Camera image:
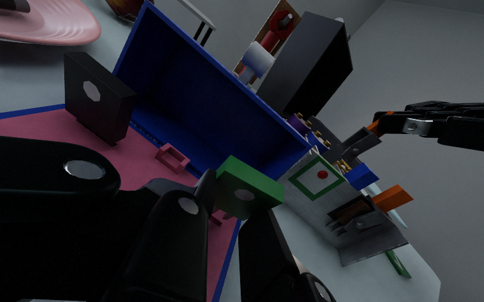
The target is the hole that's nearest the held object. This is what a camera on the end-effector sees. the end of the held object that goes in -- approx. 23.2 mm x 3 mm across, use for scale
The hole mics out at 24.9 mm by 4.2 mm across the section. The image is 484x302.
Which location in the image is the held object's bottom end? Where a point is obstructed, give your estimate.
(210,212)

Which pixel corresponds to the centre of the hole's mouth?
(207,214)

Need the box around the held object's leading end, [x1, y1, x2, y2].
[194, 203, 224, 220]

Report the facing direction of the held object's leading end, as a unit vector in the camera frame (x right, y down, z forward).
[-0.51, 0.52, 0.69]

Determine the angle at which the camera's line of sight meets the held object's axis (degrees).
26°

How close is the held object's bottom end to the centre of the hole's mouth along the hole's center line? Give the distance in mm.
3.2 mm

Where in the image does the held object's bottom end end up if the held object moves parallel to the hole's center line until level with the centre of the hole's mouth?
(207,214)

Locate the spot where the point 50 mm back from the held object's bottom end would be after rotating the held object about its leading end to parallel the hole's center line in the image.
(260,166)

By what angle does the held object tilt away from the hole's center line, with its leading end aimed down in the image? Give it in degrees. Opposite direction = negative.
-3

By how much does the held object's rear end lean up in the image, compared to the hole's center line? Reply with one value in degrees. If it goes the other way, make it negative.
-3

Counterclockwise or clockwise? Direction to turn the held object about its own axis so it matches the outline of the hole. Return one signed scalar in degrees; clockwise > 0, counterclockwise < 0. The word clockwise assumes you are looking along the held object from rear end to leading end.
11

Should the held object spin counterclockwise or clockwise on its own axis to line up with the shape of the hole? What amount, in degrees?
clockwise, 11°

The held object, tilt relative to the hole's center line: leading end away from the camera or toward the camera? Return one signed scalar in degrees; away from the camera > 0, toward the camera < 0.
15
